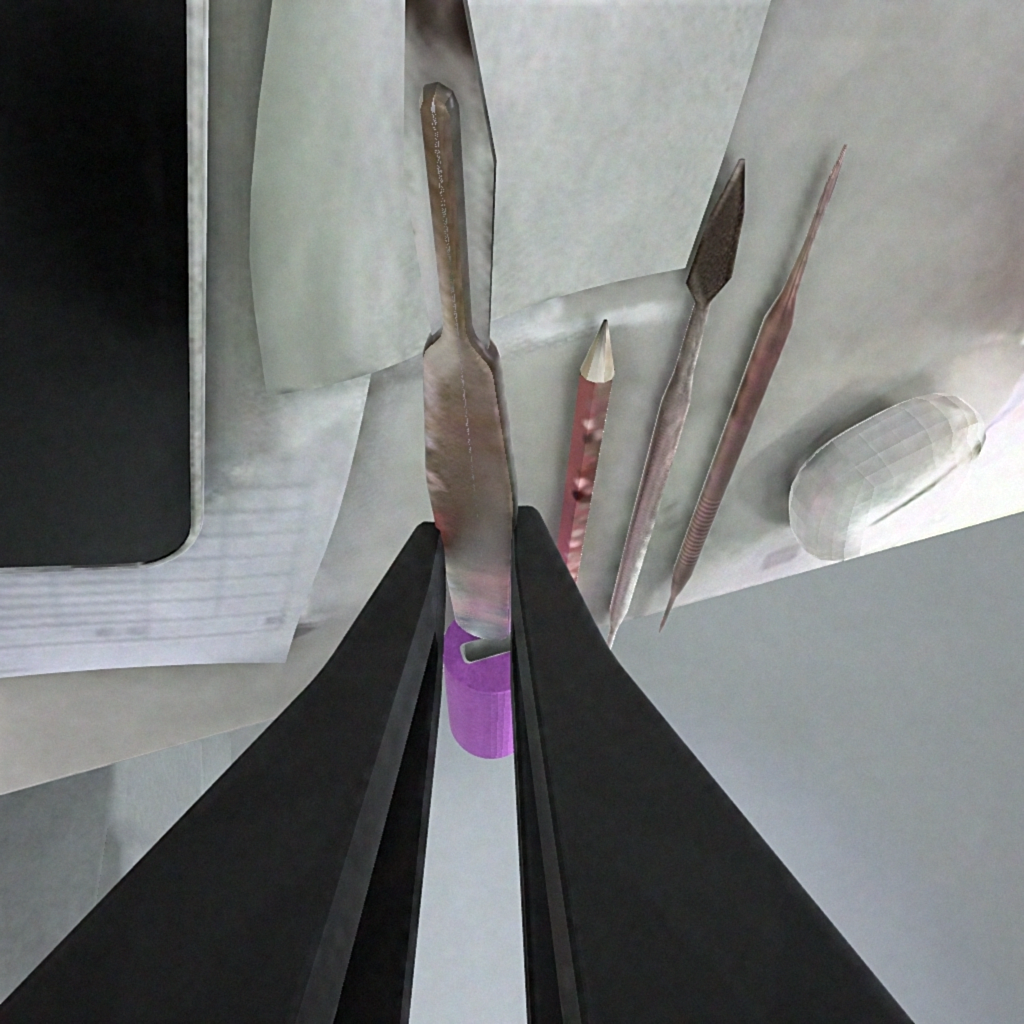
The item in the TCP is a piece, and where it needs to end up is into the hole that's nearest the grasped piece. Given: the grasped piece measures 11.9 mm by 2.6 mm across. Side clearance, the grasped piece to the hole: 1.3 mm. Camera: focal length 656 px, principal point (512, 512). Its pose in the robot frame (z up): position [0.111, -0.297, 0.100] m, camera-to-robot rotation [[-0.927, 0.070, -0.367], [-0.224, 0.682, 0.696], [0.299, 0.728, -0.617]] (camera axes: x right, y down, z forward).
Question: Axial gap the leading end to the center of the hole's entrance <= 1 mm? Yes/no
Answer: No
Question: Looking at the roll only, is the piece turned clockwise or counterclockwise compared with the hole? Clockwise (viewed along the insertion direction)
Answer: Clockwise
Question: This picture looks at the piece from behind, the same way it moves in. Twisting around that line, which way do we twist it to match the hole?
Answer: Counterclockwise.
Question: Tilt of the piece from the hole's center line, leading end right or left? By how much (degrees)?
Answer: Right, 0.6 degrees
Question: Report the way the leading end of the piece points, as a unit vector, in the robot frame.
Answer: [-0.29, 0.91, -0.30]
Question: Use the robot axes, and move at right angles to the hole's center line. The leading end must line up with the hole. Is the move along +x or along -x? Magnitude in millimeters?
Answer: -x, 3.1 mm
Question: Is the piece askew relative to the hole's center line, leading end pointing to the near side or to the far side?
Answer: Far side
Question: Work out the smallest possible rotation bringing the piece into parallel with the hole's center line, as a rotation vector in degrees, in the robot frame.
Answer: [17, 4, -6]
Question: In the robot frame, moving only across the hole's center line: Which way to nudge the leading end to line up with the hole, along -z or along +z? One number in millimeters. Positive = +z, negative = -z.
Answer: -3.3
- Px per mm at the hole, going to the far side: 3.6
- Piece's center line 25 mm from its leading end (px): (481, 605)
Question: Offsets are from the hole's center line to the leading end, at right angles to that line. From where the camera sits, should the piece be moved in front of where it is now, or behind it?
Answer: behind
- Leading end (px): (483, 633)
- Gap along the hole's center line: 12.9 mm
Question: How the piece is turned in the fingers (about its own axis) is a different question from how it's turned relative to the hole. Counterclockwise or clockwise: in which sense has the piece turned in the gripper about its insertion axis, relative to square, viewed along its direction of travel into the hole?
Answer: Clockwise
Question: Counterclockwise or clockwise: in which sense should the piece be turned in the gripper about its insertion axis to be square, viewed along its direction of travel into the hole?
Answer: Counterclockwise
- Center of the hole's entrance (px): (492, 645)
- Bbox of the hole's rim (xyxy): [461, 629, 523, 663]
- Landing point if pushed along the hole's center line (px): (483, 660)
